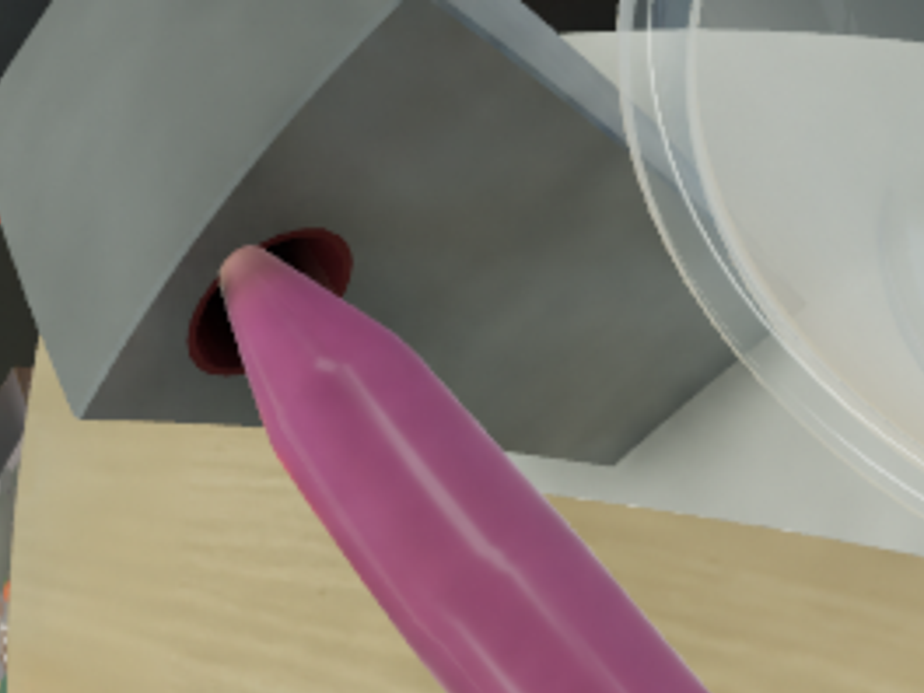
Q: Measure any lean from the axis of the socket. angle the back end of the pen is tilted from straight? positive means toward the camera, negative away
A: -4°

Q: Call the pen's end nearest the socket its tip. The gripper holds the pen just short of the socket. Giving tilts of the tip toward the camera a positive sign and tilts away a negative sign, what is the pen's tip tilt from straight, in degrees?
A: +4°

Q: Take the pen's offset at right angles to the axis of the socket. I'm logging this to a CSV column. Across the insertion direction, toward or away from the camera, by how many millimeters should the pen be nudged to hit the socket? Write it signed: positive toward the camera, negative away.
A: -9

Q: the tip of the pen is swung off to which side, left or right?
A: left

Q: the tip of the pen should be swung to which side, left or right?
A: right

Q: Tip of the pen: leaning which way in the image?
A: Left
